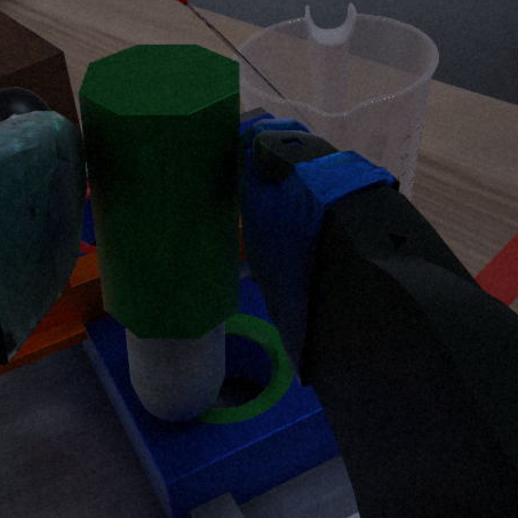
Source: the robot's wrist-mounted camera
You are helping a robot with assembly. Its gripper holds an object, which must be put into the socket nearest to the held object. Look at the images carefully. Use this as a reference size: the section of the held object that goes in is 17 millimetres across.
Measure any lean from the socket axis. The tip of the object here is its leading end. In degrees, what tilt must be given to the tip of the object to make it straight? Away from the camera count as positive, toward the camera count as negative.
+2°
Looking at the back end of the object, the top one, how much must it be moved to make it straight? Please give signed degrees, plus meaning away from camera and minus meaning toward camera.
-2°
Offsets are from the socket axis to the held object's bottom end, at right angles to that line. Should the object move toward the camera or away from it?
away
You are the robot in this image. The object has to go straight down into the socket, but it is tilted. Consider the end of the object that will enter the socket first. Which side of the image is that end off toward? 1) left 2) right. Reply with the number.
1
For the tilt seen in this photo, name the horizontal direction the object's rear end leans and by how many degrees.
Right, 5°
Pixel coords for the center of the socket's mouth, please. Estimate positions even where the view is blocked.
(223, 364)
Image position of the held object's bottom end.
(178, 390)
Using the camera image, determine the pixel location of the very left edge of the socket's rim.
(172, 372)
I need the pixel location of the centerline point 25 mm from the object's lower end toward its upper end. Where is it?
(172, 285)
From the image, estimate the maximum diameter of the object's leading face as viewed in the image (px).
83
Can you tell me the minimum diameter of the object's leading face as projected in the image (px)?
63
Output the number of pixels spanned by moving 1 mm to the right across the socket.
5.3
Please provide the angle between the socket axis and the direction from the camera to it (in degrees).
41
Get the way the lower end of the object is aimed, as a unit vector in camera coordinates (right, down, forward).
[0.03, 0.84, 0.54]
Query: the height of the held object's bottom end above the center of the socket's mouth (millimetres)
2.0
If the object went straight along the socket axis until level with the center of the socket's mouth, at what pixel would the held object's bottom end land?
(180, 398)
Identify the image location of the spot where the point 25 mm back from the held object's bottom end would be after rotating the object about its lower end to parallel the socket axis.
(160, 291)
